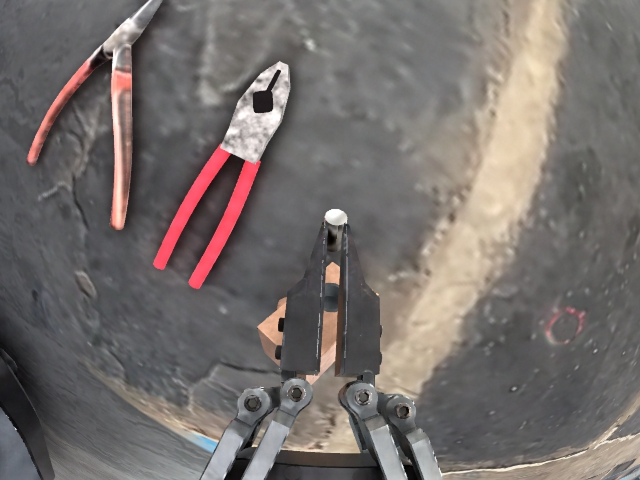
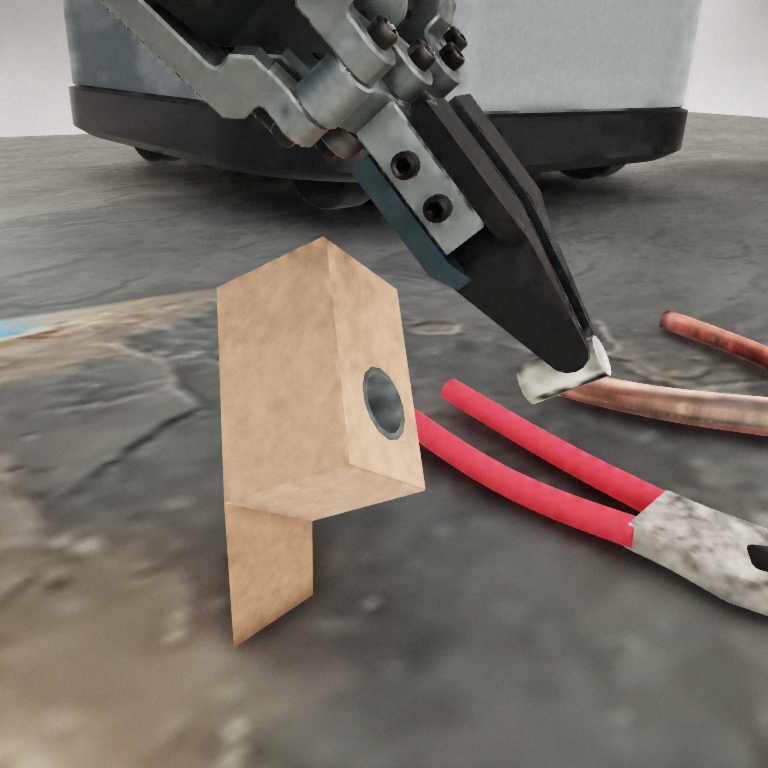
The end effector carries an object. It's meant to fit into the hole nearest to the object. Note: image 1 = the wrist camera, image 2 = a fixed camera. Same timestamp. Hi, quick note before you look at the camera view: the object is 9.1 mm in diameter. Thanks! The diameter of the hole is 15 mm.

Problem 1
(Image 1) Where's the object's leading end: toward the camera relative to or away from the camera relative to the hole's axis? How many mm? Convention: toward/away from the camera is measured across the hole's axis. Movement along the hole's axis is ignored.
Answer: 7 mm away
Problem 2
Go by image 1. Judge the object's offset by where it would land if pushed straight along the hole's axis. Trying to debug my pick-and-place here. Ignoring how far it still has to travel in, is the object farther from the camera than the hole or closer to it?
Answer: Farther
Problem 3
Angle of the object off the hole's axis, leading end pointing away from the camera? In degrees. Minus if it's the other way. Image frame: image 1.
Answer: +3.7
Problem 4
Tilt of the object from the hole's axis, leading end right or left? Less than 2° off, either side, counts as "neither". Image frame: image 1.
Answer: neither
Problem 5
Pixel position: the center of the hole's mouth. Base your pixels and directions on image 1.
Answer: [331, 297]
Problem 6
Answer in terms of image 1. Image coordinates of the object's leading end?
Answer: [332, 244]
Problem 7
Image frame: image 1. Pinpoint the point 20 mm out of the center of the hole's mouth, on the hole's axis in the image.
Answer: [334, 274]
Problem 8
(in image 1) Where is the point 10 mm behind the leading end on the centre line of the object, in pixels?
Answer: [334, 229]
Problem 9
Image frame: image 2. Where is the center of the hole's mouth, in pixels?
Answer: [384, 403]
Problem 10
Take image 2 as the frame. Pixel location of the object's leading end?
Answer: [526, 384]
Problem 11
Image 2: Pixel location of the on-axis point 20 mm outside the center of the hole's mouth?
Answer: [459, 377]
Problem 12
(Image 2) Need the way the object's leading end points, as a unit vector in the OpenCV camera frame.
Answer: [-0.81, 0.35, 0.47]
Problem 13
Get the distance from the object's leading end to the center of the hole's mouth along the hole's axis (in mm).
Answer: 33
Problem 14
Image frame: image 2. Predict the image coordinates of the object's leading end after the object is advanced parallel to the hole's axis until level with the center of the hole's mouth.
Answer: [399, 425]
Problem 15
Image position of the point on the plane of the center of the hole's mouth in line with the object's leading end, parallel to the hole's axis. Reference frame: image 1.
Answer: [327, 285]
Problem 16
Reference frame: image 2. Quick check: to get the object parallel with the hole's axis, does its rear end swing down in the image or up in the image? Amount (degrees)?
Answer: 3.5° down
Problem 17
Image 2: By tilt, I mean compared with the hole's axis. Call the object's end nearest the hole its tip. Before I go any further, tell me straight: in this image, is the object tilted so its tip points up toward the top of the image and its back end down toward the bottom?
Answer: No
